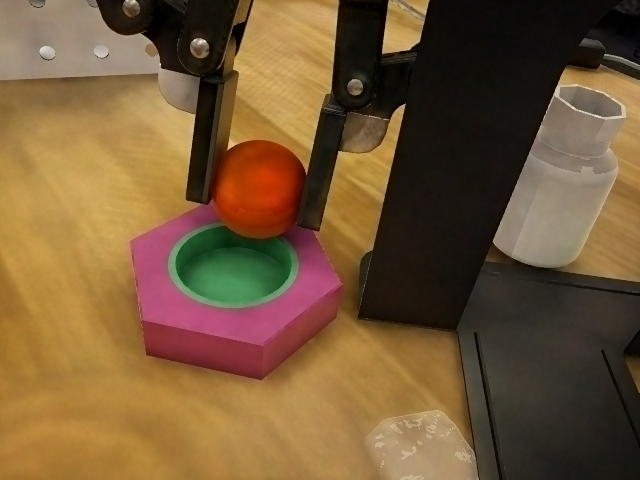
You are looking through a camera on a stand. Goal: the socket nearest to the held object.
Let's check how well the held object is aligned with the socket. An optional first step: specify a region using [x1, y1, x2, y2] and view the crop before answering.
[170, 90, 420, 340]
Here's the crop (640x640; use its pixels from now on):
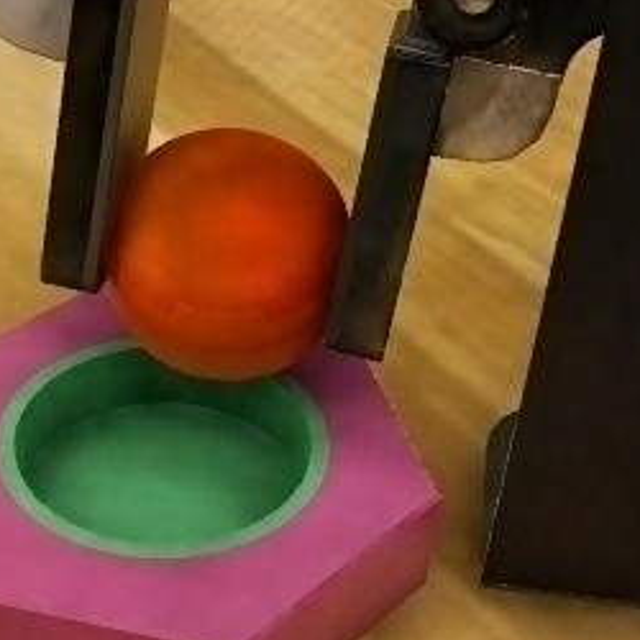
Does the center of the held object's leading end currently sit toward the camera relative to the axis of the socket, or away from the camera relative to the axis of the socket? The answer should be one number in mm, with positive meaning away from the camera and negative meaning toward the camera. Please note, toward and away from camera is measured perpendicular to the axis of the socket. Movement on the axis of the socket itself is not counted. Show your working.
Bottom at [229, 275], socket at [165, 437]
Gap along the axis ≈ 11.1 mm
Pushed straight in, it lands at [226, 345]
Its miss has a component of 93.9 px away from the camera
Scale that way ≈ 5.12 px/mm
Offset = 93.9 / 5.12 = 18.3 mm
Answer: 18.3
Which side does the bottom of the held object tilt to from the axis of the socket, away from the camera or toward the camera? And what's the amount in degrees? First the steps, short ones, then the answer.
If it were straight, the held object would be seen about 55° from end-on
It's seen about 29° from end-on
Its tail end leans 55 - 29 = 26° toward the camera, so its bottom points away from the camera
Answer: Away, 26°
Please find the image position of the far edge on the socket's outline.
[170, 346]
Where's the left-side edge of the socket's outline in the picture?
[14, 433]
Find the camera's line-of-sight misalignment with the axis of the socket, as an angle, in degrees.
48°
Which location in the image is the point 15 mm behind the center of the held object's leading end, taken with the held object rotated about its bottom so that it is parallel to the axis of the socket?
[234, 172]
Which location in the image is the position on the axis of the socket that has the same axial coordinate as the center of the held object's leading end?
[166, 365]
